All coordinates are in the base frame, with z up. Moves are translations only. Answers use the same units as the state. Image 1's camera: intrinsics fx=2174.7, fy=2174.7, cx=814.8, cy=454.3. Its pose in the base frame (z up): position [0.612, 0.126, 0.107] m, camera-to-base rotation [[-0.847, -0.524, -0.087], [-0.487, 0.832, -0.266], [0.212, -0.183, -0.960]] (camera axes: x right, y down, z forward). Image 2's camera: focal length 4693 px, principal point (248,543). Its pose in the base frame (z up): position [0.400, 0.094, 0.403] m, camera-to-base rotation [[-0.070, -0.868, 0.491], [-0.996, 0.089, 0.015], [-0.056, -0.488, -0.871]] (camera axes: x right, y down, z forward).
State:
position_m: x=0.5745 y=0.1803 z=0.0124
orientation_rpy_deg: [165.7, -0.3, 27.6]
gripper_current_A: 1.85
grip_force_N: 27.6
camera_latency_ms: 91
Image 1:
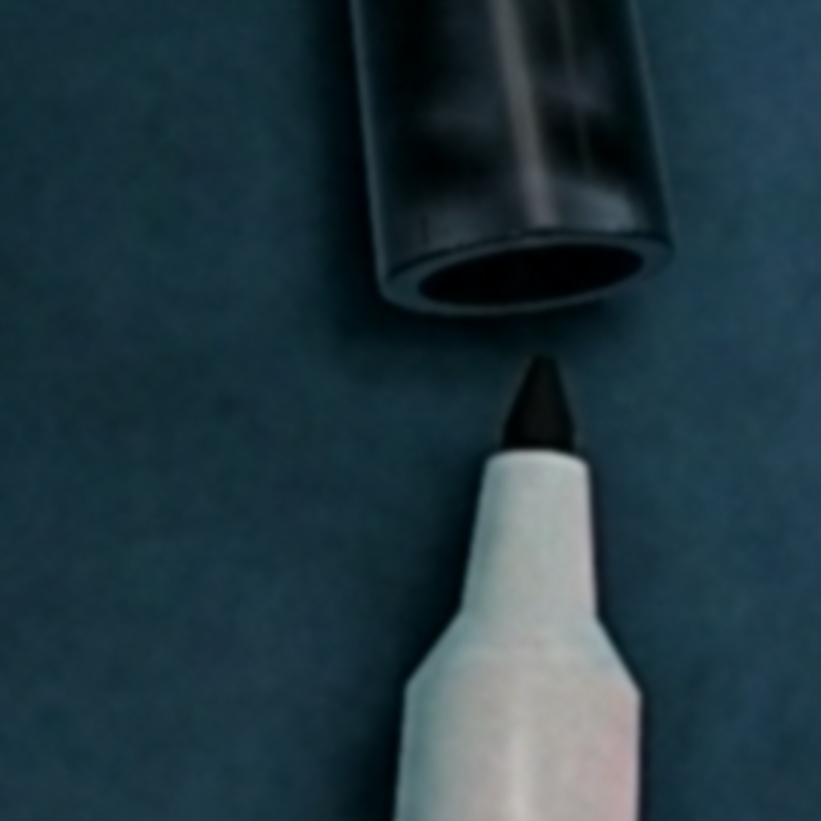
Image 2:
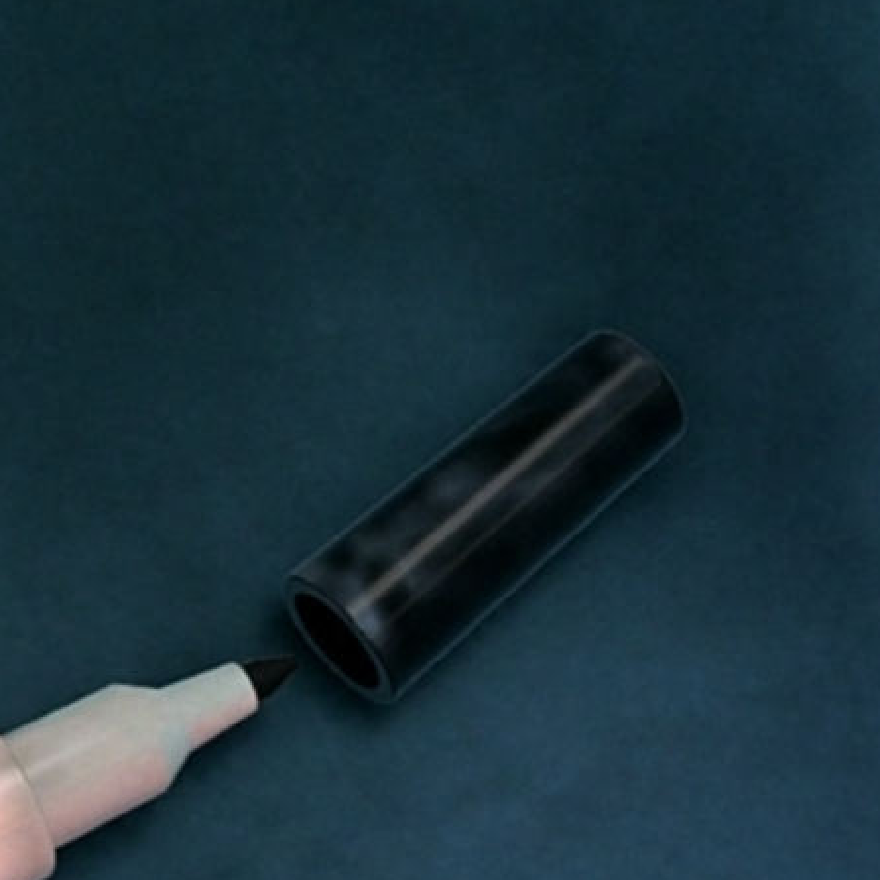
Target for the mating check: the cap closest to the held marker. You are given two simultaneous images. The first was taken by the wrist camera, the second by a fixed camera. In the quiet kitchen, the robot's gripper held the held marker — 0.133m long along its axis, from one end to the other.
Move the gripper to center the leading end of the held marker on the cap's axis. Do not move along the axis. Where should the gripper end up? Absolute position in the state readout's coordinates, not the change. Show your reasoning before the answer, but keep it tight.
Now at x=0.5745 y=0.1803 z=0.0124
Move by x=-0.0002 y=-0.0002 z=-0.0023
x: 0.5745 - 0.0002 = 0.5743
y: 0.1803 - 0.0002 = 0.1801
z: 0.0124 - 0.0023 = 0.0101
=> x=0.5743 y=0.1801 z=0.0101
